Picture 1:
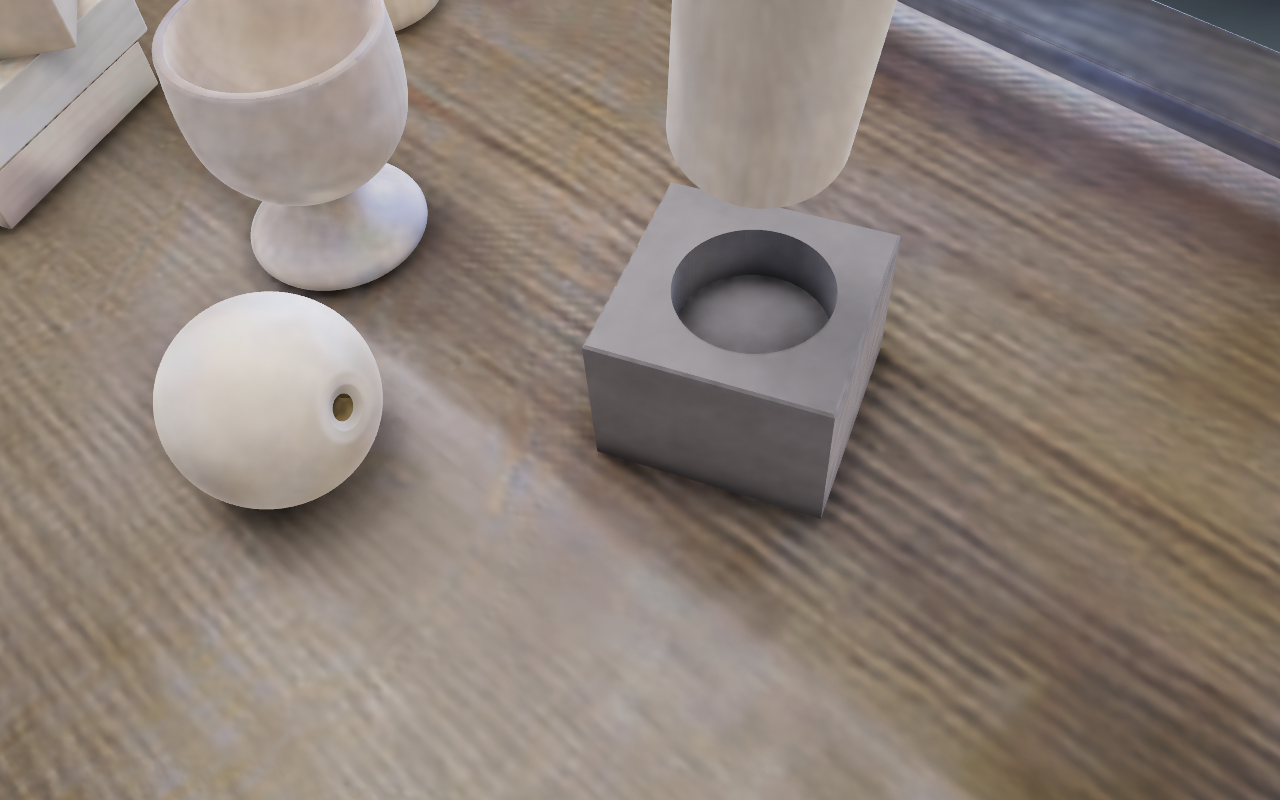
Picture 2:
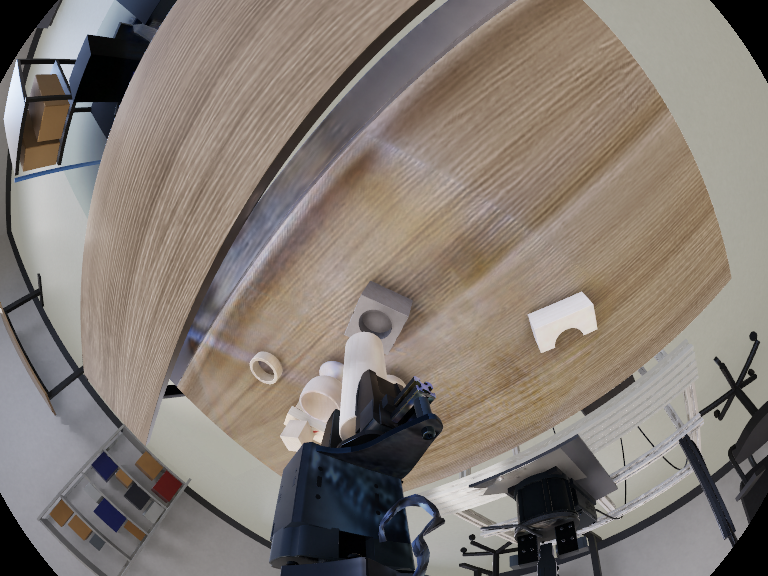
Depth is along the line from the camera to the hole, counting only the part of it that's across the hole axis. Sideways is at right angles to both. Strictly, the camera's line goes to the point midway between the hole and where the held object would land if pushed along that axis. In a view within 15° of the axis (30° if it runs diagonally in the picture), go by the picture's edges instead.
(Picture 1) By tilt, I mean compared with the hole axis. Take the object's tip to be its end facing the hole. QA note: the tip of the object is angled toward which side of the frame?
Left
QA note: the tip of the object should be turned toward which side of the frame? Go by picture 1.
Right
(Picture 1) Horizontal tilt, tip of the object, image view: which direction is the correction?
Right
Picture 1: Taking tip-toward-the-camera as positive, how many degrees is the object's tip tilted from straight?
-15 degrees
